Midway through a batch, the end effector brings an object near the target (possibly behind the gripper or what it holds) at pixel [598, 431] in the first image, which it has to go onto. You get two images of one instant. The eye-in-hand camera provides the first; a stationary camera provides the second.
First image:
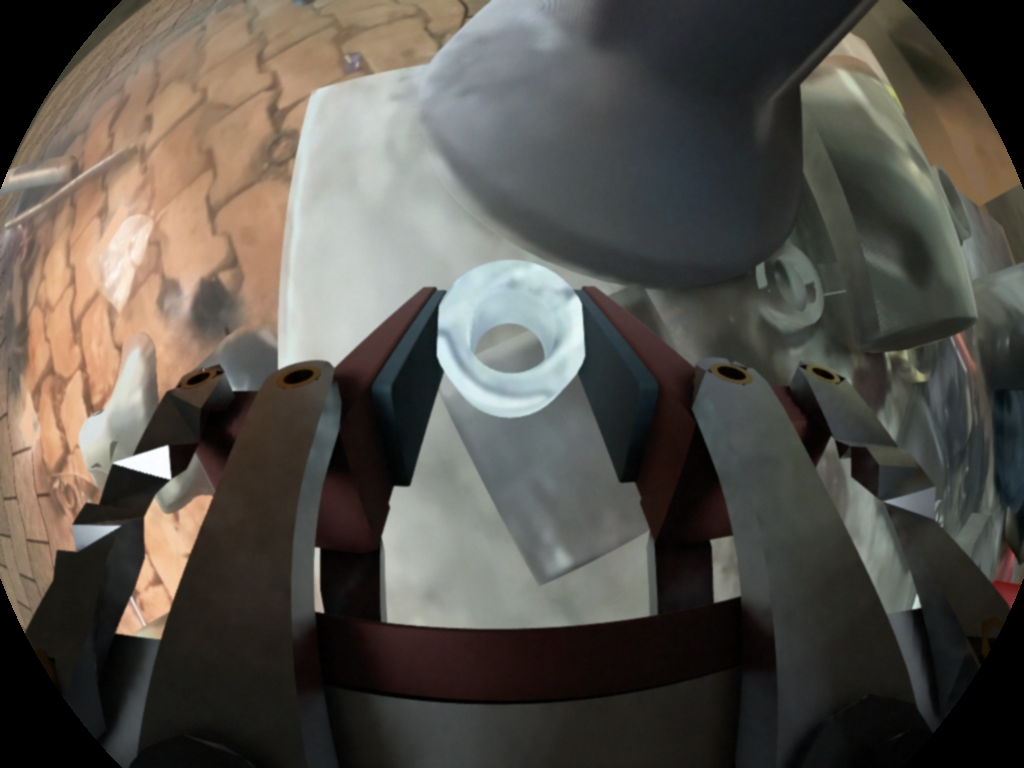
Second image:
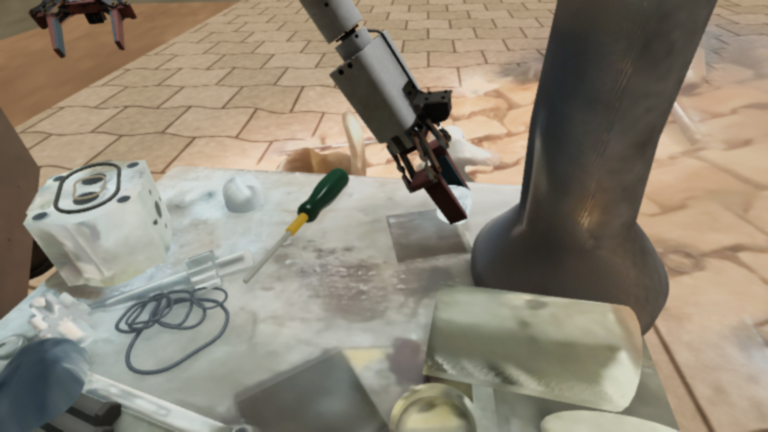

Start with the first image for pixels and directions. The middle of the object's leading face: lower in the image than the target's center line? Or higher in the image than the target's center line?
Higher
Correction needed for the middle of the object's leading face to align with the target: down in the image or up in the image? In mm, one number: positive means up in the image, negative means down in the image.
-24
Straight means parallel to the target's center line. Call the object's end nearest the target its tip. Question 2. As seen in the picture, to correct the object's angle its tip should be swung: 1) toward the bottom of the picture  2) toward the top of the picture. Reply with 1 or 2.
2
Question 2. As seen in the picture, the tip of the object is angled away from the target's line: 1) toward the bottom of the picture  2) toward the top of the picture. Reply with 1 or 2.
1
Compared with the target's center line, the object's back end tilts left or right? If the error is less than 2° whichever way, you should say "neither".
neither
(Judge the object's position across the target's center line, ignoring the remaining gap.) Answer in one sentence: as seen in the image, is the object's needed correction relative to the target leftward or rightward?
Its needed correction is rightward.
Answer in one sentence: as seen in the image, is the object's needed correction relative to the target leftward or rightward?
Its needed correction is rightward.
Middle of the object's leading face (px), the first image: (509, 356)
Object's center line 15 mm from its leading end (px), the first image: (510, 343)
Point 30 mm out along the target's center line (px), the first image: (627, 433)
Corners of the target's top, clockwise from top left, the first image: (430, 375), (645, 278), (735, 475), (535, 589)
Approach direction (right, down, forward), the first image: [-0.04, 0.11, 0.99]
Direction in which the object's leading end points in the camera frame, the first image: [-0.02, 0.17, 0.98]
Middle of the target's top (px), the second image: (427, 233)
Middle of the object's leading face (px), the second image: (452, 213)
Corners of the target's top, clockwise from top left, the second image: (385, 214), (452, 206), (475, 253), (398, 264)
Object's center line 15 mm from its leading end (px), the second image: (454, 203)
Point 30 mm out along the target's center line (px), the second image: (428, 212)
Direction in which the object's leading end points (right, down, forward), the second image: [-0.03, 0.79, 0.62]
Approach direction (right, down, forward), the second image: [0.03, 0.79, 0.61]
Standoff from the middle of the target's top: 10 mm
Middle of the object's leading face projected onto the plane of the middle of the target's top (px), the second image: (452, 220)
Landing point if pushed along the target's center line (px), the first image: (508, 361)
